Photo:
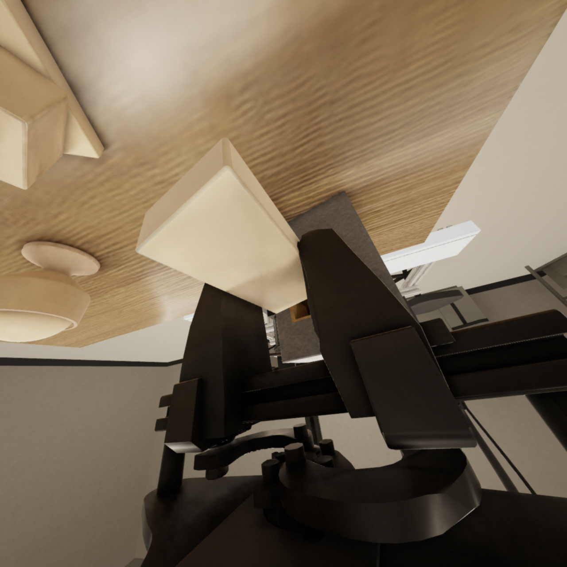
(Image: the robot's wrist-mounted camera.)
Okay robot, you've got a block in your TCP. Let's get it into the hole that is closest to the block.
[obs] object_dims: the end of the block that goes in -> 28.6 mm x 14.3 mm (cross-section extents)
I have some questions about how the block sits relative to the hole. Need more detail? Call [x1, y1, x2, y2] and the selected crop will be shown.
[110, 130, 390, 410]
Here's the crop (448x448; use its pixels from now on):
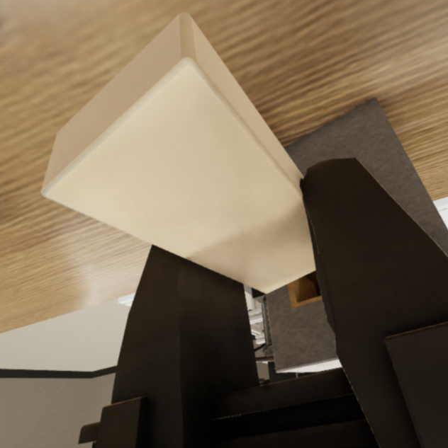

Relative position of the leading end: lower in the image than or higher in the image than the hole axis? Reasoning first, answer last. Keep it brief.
Leading end at (299, 256), hole at (327, 272)
Gap along the axis ≈ 29.3 mm
Pushed straight in, it lands at (330, 280)
Its miss has a component of 8.8 px down in the image
Scale that way ≈ 2.39 px/mm
Offset = 8.8 / 2.39 = 3.7 mm
Answer: Lower

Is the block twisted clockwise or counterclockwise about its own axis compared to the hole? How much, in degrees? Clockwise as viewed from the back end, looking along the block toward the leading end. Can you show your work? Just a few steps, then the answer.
Across its leading end, its midline runs from (262, 276) to (340, 234)
Matched to the hole, that would run from (261, 270) to (343, 240)
So it's rolled about 8° counterclockwise
Answer: 8 degrees counterclockwise

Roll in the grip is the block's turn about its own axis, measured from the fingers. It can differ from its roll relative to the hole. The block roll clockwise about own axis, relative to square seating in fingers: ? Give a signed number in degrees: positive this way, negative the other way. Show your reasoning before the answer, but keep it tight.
Across its leading end, its midline runs from (262, 276) to (340, 234)
Square in the fingers, that would run from (261, 271) to (342, 239)
So it's rolled about 7° counterclockwise
Answer: -7

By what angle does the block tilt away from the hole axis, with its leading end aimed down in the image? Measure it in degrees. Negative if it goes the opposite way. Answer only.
0

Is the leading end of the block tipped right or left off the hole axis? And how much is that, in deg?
0 degrees

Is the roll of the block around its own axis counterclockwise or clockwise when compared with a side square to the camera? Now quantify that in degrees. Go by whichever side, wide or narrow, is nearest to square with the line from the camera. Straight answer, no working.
27 degrees clockwise
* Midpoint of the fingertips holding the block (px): (260, 217)
